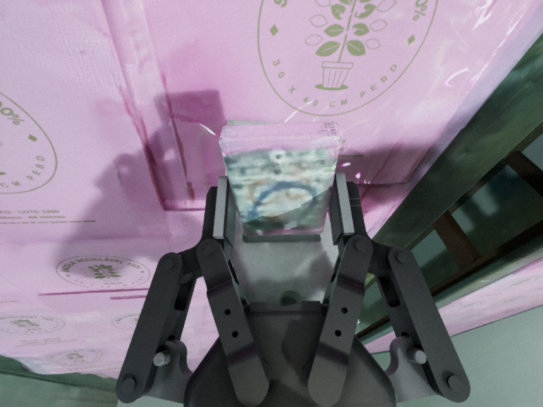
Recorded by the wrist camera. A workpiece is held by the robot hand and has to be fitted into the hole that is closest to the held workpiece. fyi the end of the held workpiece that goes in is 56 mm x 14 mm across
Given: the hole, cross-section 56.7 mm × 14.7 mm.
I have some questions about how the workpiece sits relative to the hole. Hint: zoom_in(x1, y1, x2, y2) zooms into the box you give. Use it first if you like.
zoom_in(190, 90, 370, 270)
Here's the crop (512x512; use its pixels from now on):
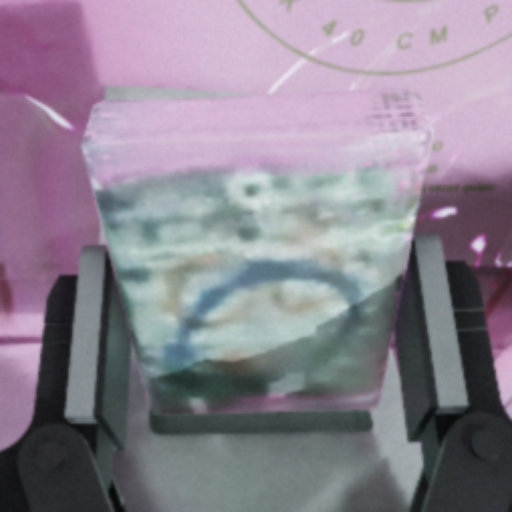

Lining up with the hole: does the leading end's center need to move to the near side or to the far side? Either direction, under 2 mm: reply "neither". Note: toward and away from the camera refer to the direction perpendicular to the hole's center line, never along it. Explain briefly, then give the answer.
Leading end at (263, 393), hole at (261, 408)
Gap along the axis ≈ 4.7 mm
Pushed straight in, it lands at (260, 403)
Its miss has a component of 4.6 px to the far side
Scale that way ≈ 3.26 px/mm
Offset = 4.6 / 3.26 = 1.4 mm
Answer: neither

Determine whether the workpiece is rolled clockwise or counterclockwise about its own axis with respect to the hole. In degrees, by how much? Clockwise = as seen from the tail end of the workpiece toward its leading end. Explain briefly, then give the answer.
Across its leading end, its midline runs from (153, 396) to (375, 389)
Matched to the hole, that would run from (153, 404) to (373, 381)
So it's rolled about 5° clockwise
Answer: Clockwise, 5°

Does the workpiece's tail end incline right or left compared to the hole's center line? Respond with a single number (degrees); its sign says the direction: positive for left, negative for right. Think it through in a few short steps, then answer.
Leading end at (263, 393)
50 mm back along its center line: (259, 249)
If it were straight, that would be at (305, 250)
The difference has a component of 44.2 px left
At about 5.11 px/mm, that's 44.2 / 5.11 = 8.6 mm
Its tail end leans asin(8.6 / 50) = 10° that way, so its leading end points right
Answer: 10
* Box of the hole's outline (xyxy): [148, 383, 375, 435]
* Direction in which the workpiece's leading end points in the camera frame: [0.05, 0.64, 0.77]
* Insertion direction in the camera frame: [-0.13, 0.63, 0.76]
